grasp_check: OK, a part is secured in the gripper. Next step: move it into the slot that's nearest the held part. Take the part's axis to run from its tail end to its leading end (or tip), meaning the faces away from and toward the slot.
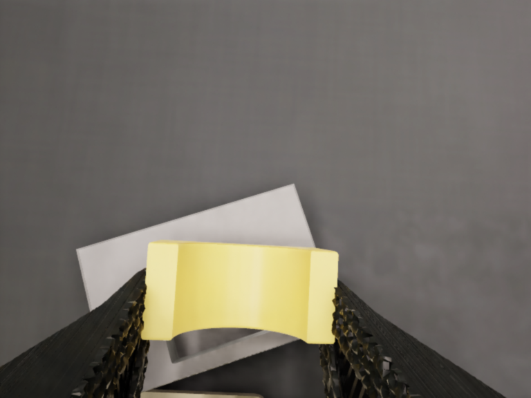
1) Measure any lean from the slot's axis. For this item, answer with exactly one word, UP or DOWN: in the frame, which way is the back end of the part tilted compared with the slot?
DOWN
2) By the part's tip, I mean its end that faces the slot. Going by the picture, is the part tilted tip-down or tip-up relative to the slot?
tip-up
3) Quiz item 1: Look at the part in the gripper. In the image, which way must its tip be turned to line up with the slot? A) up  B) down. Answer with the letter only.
B
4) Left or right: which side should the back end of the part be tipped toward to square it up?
Left
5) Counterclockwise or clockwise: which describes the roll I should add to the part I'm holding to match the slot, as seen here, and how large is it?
Counterclockwise, 20°.
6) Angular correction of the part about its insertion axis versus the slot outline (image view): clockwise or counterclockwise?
counterclockwise
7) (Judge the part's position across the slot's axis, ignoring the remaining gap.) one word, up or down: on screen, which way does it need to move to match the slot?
down
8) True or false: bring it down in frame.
True
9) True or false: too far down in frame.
False
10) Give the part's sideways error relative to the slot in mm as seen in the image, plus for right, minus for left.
+2.8 mm
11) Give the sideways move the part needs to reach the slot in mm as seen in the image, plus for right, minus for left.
-2.8 mm
